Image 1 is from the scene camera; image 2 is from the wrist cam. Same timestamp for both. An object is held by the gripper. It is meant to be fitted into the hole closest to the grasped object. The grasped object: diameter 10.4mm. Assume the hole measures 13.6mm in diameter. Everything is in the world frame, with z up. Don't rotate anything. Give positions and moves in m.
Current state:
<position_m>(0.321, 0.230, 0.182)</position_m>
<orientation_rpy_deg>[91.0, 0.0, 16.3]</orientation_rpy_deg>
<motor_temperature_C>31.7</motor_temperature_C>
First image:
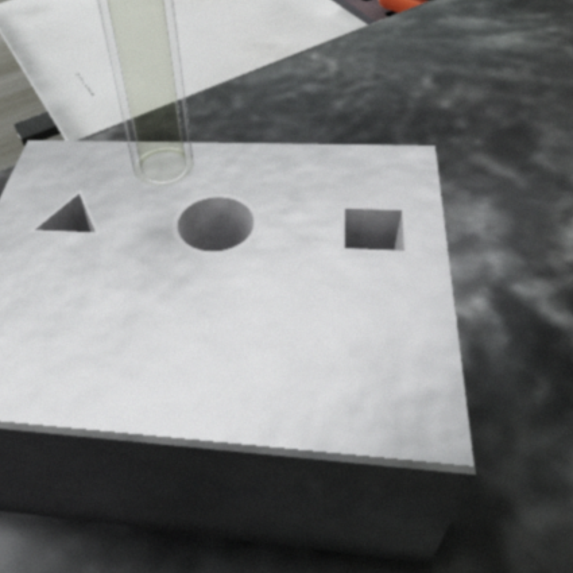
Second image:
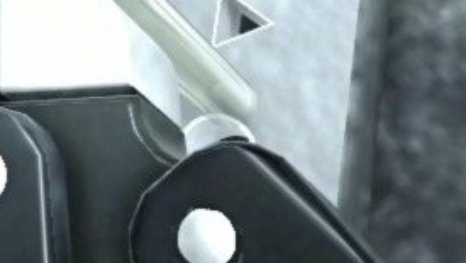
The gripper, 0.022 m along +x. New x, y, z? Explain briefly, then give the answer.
Now at (0.321, 0.230, 0.182)
Move by (0.022, 0.000, 0.000)
x: 0.321 + 0.022 = 0.343
y: 0.230 + 0.000 = 0.230
z: 0.182 + 0.000 = 0.182
So: (0.343, 0.230, 0.182)
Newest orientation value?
[91.0, 0.0, 16.3]
